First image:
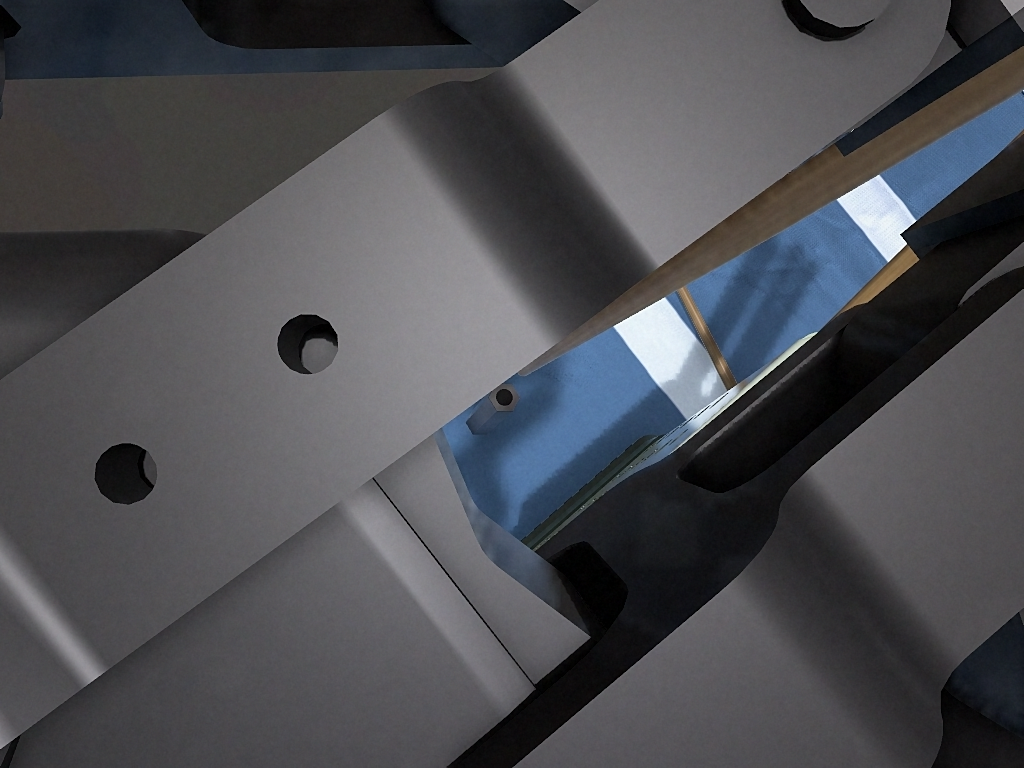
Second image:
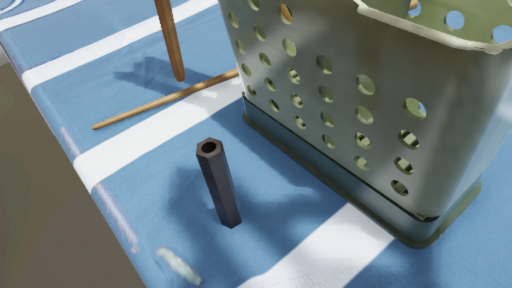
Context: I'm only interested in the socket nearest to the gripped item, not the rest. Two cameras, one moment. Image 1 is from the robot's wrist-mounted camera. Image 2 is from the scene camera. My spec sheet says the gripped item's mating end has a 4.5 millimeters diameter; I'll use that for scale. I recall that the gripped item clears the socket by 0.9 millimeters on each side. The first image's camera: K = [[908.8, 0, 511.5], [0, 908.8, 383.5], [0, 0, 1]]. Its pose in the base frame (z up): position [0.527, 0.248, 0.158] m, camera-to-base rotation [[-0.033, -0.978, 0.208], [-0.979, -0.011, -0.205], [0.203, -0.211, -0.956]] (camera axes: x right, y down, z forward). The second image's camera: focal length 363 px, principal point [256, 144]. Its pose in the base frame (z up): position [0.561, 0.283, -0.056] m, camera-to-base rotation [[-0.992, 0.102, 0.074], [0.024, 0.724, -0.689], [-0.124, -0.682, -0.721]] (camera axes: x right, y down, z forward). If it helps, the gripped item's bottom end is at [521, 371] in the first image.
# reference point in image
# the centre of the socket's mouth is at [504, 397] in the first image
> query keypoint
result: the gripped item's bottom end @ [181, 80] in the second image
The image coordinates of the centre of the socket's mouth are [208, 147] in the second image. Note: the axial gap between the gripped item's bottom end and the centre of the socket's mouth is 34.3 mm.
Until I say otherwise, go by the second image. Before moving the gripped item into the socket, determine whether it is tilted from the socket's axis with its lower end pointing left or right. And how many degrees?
4.4° left
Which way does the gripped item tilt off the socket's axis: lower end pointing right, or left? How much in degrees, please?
4.4° left
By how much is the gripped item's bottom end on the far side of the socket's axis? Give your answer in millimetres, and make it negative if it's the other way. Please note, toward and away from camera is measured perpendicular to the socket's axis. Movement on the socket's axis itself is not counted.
-1
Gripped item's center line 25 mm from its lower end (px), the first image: [540, 359]
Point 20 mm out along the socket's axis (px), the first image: [515, 385]
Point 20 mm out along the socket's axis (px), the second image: [196, 110]
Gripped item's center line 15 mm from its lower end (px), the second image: [171, 40]
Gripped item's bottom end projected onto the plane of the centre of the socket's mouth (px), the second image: [204, 149]
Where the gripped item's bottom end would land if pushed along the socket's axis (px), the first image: [501, 392]
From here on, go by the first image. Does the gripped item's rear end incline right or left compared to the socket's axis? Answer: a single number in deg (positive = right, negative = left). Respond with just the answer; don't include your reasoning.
1.2
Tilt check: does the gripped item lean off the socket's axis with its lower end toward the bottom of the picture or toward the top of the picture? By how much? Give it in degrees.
4.2° up
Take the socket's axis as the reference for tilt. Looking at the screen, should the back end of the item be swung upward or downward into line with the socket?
upward
